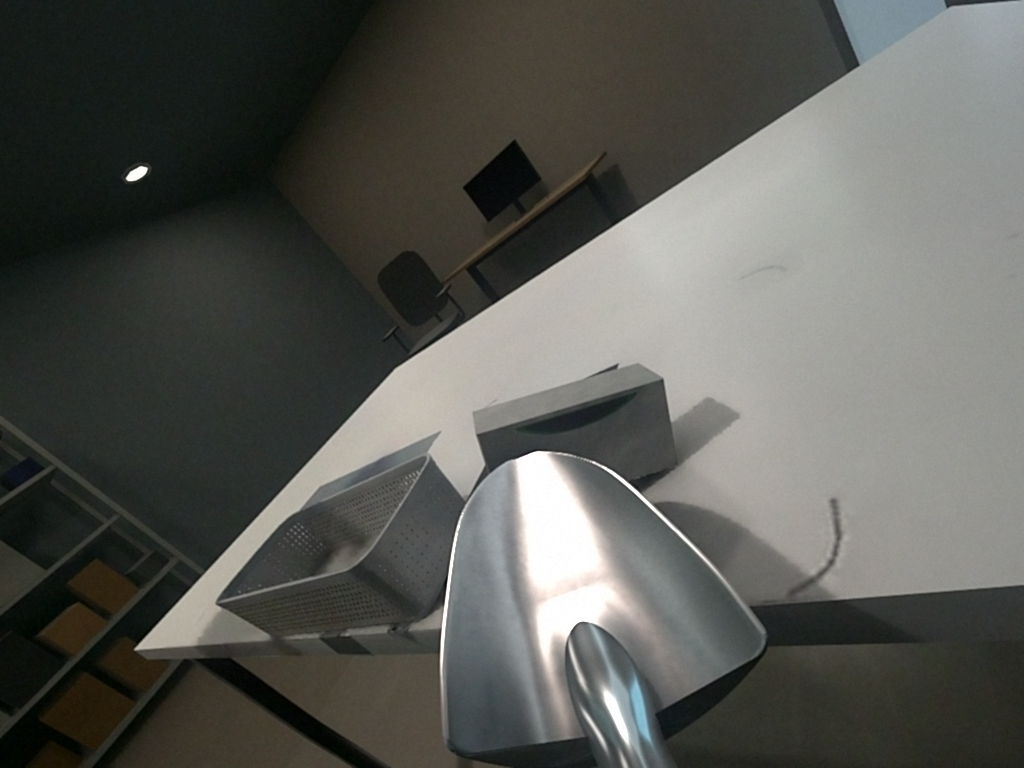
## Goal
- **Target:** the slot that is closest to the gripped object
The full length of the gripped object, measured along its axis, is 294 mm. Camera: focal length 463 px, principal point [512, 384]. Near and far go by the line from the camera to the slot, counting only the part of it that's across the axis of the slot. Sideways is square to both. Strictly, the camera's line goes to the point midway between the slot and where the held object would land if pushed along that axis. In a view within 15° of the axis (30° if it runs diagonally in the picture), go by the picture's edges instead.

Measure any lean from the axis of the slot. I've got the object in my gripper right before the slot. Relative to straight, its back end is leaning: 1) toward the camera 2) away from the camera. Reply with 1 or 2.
2
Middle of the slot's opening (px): [578, 418]
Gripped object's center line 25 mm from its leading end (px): [531, 483]
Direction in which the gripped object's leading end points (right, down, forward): [-0.15, -0.30, 0.94]
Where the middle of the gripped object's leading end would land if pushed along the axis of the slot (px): [517, 445]
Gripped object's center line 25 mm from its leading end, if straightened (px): [530, 481]
